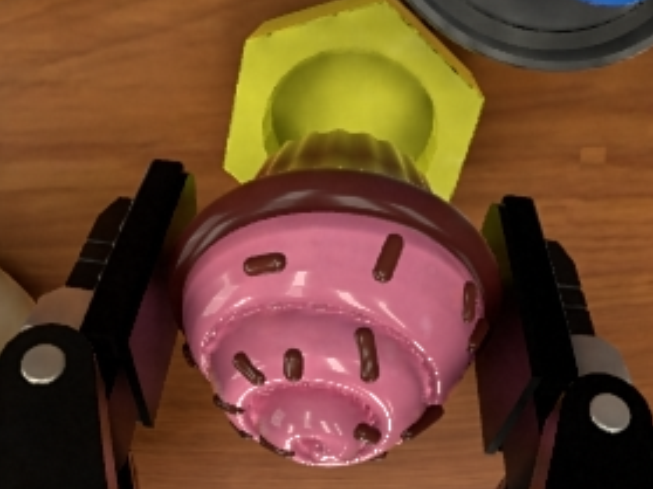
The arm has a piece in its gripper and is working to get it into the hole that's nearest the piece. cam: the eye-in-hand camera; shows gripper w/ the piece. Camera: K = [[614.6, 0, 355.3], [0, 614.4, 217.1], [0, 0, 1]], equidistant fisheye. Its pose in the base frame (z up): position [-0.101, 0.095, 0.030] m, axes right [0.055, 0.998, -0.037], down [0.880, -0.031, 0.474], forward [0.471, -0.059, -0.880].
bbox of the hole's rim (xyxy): [262, 47, 437, 212]

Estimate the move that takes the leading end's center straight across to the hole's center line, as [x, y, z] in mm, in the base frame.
[-2.2, 0.3, 0.0]

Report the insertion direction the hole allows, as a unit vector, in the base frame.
[0.00, 0.00, -1.00]
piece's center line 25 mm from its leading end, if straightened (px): [331, 277]
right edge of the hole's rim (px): [437, 146]

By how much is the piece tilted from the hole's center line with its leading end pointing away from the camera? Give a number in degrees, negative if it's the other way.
-13

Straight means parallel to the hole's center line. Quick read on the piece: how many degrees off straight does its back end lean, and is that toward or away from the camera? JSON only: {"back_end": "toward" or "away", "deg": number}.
{"back_end": "away", "deg": 13}
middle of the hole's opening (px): [349, 134]
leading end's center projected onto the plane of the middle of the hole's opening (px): [348, 143]

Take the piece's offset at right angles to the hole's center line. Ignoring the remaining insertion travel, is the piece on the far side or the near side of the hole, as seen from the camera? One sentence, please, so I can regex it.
It is on the far side.
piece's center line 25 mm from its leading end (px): [333, 304]
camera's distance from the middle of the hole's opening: 14.0 cm
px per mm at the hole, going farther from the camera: 4.1
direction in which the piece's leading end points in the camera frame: [0.03, -0.66, 0.75]

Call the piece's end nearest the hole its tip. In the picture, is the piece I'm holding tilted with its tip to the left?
Yes

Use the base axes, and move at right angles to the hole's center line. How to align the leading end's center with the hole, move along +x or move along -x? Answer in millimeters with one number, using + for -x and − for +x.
2.2
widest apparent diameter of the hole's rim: 175 px
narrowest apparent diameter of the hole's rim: 164 px
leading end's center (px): [341, 201]
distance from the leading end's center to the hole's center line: 2.2 mm
